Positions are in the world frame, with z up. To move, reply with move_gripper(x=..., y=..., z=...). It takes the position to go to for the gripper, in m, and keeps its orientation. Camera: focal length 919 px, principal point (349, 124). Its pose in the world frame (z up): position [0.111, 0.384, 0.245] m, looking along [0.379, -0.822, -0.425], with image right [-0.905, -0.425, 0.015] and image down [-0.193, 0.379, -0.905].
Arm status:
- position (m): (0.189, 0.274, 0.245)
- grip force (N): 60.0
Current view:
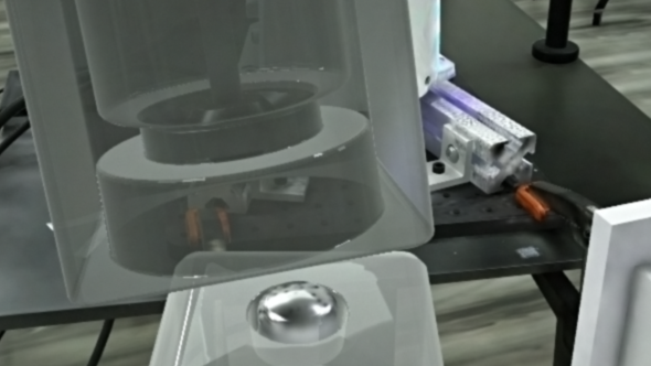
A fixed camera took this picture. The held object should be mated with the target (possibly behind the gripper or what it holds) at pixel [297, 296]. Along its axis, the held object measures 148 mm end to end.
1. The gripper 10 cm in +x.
move_gripper(x=0.289, y=0.274, z=0.245)
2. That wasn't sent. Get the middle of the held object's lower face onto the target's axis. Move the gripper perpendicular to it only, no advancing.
move_gripper(x=0.184, y=0.268, z=0.245)
